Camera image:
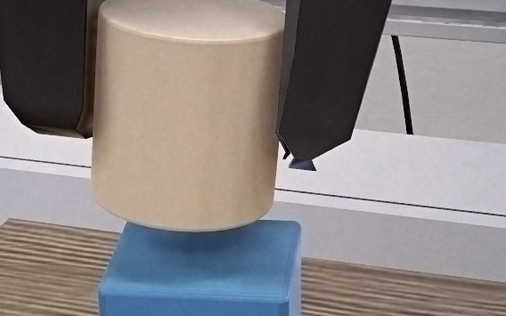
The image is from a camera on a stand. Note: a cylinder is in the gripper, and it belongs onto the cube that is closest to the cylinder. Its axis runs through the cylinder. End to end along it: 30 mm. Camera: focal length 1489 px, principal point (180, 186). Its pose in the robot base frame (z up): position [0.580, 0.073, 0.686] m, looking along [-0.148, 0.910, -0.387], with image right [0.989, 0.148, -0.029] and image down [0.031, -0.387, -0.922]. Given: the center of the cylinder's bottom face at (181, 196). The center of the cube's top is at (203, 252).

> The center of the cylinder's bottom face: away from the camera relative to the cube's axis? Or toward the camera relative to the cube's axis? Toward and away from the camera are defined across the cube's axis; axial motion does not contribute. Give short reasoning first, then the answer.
Leading end at (181, 196), cube at (203, 252)
Gap along the axis ≈ 9.1 mm
Pushed straight on, it lands at (183, 248)
Its miss has a component of 4.0 px away from the camera
Scale that way ≈ 2.68 px/mm
Offset = 4.0 / 2.68 = 1.5 mm
Answer: away
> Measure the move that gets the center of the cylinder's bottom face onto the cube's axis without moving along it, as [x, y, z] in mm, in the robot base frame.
[3.3, -1.0, 0.0]
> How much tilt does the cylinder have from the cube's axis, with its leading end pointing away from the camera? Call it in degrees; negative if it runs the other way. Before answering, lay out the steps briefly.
If it were straight, the cylinder would be seen about 67° from end-on
It's seen about 68° from end-on
Its back end leans 68 - 67 = 1° away from the camera, so its leading end points toward the camera
Answer: -1
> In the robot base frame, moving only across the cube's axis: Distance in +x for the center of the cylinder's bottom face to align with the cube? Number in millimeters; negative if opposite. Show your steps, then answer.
Move right ≈ 3.1 mm, along [0.99, 0.15, 0.00]
Move away from the camera ≈ -1.5 mm, along [-0.15, 0.99, 0.00]
x: 3.1 × 0.99 + -1.5 × -0.15 = 3.3 mm
Answer: +3.3
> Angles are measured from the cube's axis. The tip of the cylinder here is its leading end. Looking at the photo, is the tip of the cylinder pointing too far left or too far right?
It's pointing too far left.
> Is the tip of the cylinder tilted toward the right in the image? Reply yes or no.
no
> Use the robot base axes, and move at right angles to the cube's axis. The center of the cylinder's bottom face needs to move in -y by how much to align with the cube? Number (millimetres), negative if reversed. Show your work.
Move right ≈ 3.1 mm, along [0.99, 0.15, 0.00]
Move away from the camera ≈ -1.5 mm, along [-0.15, 0.99, 0.00]
y: 3.1 × 0.15 + -1.5 × 0.99 = -1.0 mm
Answer: +1.0
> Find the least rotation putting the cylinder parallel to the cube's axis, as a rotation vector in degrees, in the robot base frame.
[2, -5, 0]
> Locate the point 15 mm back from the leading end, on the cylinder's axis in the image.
(188, 105)
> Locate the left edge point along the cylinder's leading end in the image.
(90, 190)
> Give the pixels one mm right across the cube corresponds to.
6.3
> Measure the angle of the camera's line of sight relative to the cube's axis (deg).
65 degrees
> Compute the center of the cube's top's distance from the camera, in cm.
23.6 cm
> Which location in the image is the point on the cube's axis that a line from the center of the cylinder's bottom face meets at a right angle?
(201, 199)
